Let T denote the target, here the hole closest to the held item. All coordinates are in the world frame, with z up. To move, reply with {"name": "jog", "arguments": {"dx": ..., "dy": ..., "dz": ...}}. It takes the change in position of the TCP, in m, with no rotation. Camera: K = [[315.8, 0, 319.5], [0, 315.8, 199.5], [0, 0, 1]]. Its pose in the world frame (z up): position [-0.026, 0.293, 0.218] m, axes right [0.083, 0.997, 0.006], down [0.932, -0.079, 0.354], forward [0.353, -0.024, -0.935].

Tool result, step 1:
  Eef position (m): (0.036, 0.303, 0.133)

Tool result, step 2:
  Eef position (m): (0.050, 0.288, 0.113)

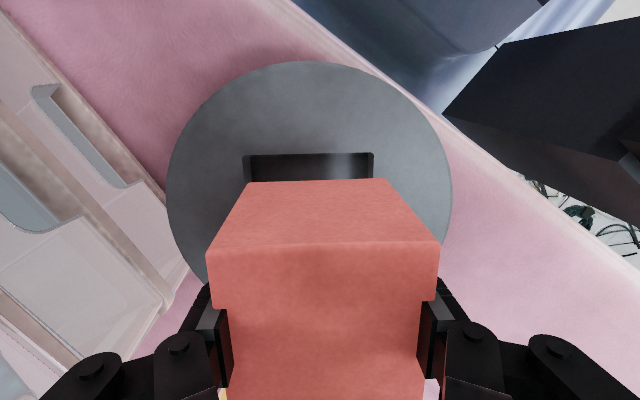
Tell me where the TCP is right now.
(0.050, 0.288, 0.113)
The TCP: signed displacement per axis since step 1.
(0.014, -0.015, -0.020)
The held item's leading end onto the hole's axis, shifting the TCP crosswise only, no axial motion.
{"name": "jog", "arguments": {"dx": -0.005, "dy": -0.005, "dz": 0.000}}
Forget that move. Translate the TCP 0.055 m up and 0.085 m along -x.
{"name": "jog", "arguments": {"dx": -0.085, "dy": 0.000, "dz": 0.055}}
